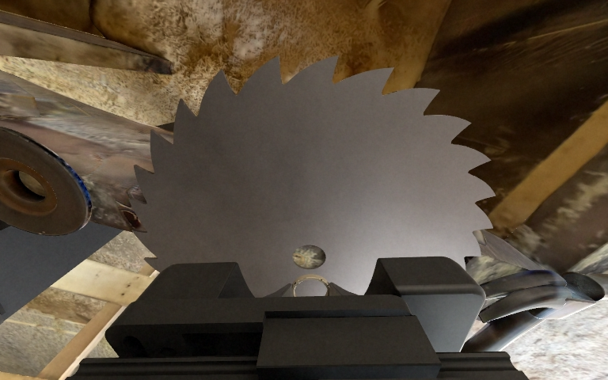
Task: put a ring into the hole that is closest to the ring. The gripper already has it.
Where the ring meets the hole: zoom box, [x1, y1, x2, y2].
[260, 230, 360, 330]
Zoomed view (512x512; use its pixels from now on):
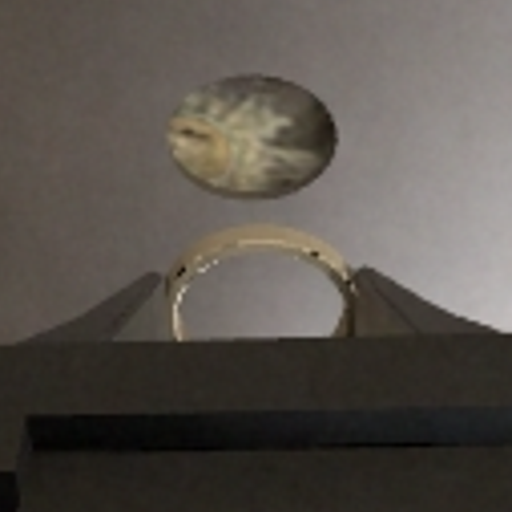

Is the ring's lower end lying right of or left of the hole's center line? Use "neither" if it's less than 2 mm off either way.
neither

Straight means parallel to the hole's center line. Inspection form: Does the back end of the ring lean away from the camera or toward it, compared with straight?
The back end leans 6.3° toward the camera.

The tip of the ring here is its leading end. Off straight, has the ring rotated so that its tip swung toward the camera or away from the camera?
Away from the camera

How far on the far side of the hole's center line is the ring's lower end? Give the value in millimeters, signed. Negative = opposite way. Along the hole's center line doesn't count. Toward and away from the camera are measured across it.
2.7
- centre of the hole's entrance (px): (251, 140)
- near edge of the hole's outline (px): (250, 74)
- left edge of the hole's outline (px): (166, 141)
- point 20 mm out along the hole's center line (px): (253, 236)
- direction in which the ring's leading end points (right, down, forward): [0.01, -0.35, 0.94]
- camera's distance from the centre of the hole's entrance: 18.6 cm
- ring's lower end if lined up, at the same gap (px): (254, 289)
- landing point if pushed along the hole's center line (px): (256, 151)
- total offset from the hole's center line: 2.8 mm
